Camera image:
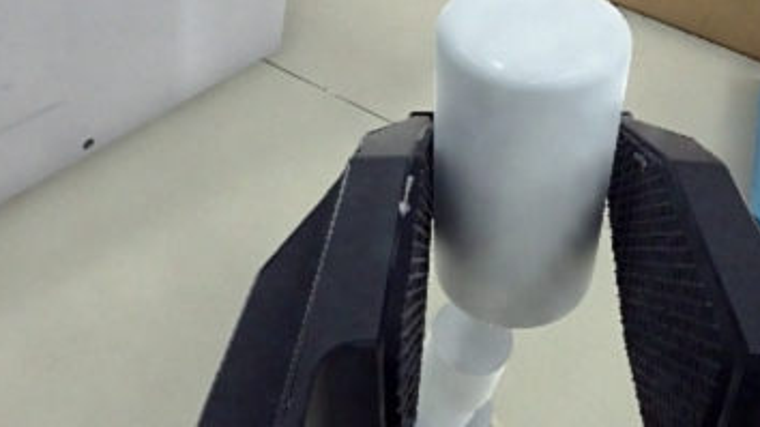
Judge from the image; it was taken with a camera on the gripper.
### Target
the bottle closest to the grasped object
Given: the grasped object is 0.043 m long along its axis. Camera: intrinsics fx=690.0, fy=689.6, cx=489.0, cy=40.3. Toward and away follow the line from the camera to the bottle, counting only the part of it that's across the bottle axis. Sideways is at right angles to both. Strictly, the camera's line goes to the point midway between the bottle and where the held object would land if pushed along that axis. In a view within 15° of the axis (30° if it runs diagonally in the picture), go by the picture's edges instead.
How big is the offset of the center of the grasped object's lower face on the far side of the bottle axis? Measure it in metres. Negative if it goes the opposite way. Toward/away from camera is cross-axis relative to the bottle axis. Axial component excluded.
-0.001
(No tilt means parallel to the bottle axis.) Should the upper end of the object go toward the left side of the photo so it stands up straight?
No
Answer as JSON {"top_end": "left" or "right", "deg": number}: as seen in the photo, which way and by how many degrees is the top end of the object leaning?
{"top_end": "left", "deg": 12}
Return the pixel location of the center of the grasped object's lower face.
(513, 258)
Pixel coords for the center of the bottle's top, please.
(473, 332)
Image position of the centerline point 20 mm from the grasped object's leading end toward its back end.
(522, 160)
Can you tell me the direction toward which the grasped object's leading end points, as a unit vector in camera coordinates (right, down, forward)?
[-0.04, 0.83, 0.55]
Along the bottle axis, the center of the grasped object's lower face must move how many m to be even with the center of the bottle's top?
0.023 m
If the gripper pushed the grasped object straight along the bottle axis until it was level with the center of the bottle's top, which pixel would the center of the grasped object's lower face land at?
(475, 341)
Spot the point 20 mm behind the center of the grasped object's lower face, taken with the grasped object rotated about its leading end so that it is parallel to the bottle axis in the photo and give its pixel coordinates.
(554, 167)
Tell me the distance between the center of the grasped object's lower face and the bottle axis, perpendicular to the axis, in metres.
0.002
